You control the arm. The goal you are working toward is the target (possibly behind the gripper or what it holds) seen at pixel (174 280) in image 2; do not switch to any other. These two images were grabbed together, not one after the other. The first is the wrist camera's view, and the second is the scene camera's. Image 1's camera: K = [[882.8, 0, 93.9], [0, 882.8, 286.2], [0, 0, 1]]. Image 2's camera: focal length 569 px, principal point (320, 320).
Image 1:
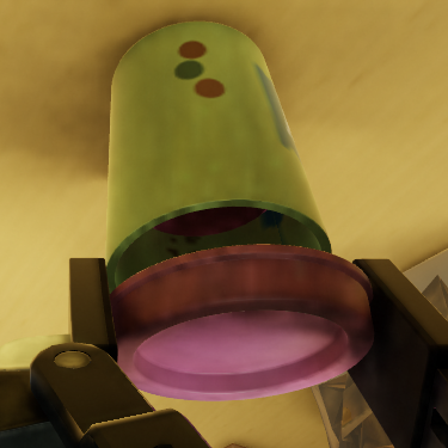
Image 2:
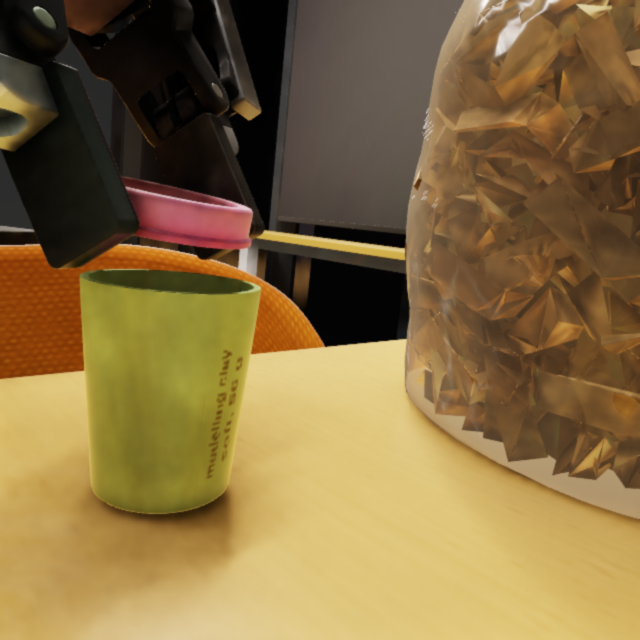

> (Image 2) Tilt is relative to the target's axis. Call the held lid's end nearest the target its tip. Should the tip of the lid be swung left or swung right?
It should be swung right.

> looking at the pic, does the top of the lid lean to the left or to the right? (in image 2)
right

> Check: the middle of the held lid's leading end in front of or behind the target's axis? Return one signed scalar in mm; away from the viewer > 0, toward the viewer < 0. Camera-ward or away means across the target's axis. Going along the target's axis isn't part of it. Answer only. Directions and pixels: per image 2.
4

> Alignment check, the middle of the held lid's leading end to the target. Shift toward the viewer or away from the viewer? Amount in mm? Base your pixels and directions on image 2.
4 mm toward

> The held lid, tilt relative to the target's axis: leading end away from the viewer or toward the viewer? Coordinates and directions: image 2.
away

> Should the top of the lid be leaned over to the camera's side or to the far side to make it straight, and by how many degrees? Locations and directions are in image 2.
To the far side, 5 degrees.

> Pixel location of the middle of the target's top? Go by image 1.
(217, 273)

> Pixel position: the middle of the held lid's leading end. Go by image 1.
(233, 310)

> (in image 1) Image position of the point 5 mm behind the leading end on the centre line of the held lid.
(236, 335)

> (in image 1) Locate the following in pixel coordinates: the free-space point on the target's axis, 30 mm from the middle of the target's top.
(238, 409)

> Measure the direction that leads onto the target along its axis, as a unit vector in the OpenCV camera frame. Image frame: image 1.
[-0.04, -0.82, 0.57]

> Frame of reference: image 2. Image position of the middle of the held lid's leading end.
(156, 226)

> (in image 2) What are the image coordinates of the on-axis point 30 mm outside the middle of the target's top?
(181, 160)

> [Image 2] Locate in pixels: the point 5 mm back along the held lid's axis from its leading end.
(159, 206)

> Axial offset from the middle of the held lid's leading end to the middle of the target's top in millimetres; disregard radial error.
13 mm

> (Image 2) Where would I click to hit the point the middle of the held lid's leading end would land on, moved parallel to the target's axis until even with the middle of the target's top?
(154, 276)

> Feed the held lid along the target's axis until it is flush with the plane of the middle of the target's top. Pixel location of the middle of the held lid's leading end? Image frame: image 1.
(224, 253)
